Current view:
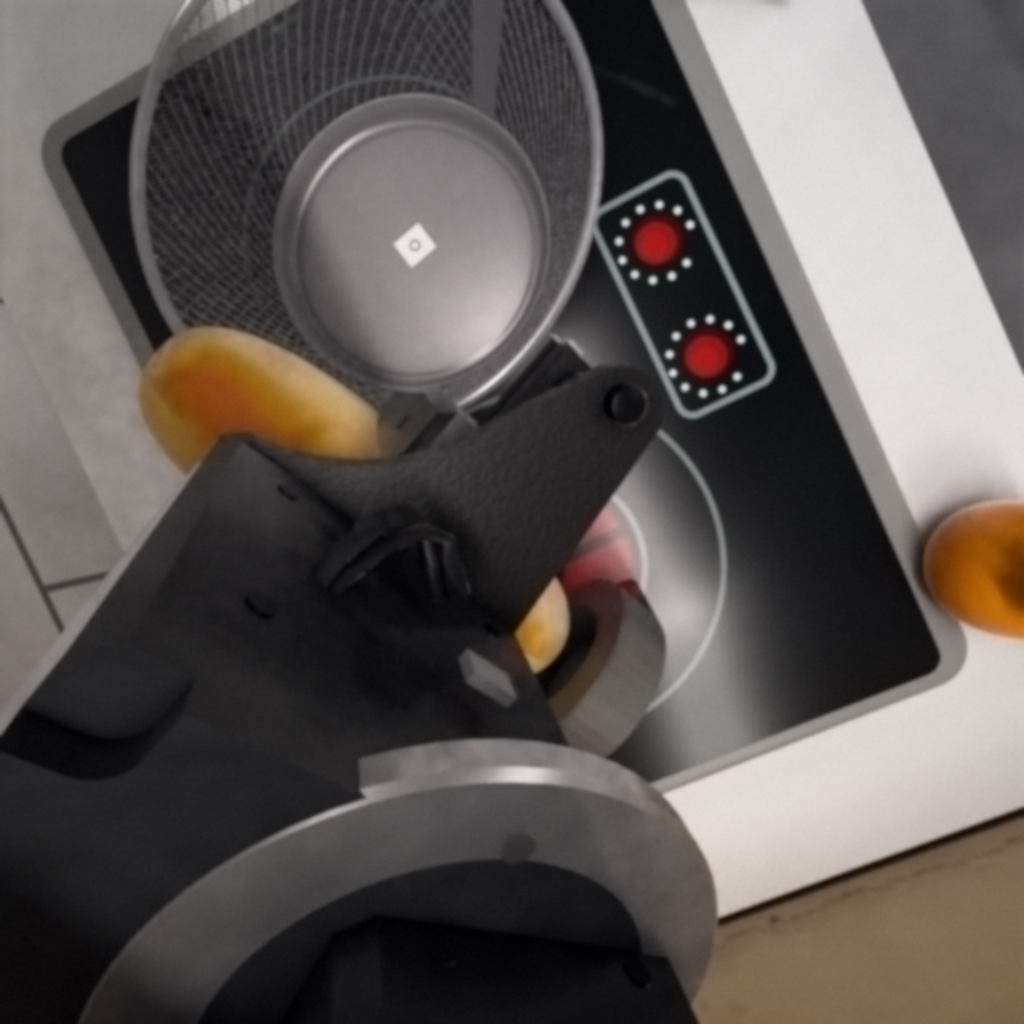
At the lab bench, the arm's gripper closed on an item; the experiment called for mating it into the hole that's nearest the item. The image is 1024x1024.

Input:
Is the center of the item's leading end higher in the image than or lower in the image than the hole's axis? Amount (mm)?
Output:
Higher, 0.4 mm
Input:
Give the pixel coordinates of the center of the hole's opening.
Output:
(554, 654)
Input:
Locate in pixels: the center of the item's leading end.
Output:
(551, 649)
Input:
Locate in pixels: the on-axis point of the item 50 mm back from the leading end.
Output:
(390, 527)
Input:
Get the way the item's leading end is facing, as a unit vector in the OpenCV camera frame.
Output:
[0.74, 0.61, 0.28]
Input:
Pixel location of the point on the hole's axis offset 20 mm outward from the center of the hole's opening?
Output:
(494, 607)
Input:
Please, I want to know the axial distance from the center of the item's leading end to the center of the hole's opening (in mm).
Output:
1.4 mm
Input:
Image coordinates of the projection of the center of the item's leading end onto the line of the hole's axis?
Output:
(550, 650)
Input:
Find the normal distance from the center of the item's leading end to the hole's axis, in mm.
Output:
0.4 mm
